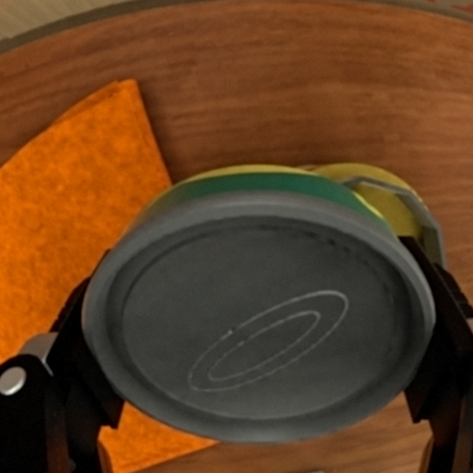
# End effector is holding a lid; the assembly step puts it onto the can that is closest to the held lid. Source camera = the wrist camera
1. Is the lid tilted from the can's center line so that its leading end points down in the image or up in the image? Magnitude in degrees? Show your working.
Leading end at (258, 313)
10 mm back along its center line: (258, 350)
If it were straight, that would be at (266, 334)
The difference has a component of 17.9 px down in the image
At about 4.89 px/mm, that's 17.9 / 4.89 = 3.7 mm
Its rear end leans asin(3.7 / 10) = 22° that way, so its leading end points up in the image
Final answer: up, 22 deg
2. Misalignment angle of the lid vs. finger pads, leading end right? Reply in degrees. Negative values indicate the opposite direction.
0
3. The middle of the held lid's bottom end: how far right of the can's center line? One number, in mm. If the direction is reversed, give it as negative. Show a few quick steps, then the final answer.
Leading end at (258, 313), can at (364, 283)
Gap along the axis ≈ 15.7 mm
Pushed straight on, it lands at (249, 289)
Its miss has a component of 115.6 px left
Scale that way ≈ 3.78 px/mm
Offset = 115.6 / 3.78 = 30.6 mm
Final answer: -30.6
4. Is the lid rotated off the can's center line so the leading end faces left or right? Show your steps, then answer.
Leading end at (258, 313)
10 mm back along its center line: (258, 350)
If it were straight, that would be at (266, 334)
The difference has a component of 7.2 px left
At about 5.43 px/mm, that's 7.2 / 5.43 = 1.3 mm
Its rear end leans asin(1.3 / 10) = 7° that way, so its leading end points right
Final answer: right
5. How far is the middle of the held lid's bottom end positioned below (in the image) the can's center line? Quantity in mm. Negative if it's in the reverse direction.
0.5
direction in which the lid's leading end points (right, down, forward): [0.00, -0.66, 0.75]
